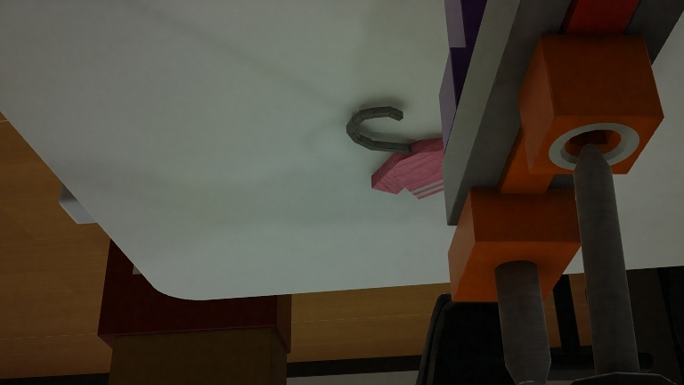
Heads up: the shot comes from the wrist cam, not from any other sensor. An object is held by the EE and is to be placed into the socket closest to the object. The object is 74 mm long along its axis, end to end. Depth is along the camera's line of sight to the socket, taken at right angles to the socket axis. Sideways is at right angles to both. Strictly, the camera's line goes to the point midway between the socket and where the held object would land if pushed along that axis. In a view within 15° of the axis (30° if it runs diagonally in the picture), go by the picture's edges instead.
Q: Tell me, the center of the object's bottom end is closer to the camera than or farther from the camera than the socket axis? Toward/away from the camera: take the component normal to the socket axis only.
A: closer

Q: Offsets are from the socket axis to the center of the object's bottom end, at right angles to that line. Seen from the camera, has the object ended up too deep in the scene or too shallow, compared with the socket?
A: Too shallow

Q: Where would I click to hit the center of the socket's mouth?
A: (593, 147)

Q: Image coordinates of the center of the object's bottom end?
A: (589, 146)

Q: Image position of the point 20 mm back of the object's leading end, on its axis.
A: (603, 257)

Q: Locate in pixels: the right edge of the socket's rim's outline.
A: (624, 141)

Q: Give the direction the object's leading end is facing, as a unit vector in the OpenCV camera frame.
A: [0.04, -0.87, 0.49]

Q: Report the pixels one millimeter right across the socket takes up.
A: 6.1

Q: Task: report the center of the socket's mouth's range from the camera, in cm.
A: 14.7 cm

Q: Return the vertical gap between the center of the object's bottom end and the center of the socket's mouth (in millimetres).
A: 3

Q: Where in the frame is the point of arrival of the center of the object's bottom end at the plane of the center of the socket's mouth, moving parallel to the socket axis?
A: (586, 132)
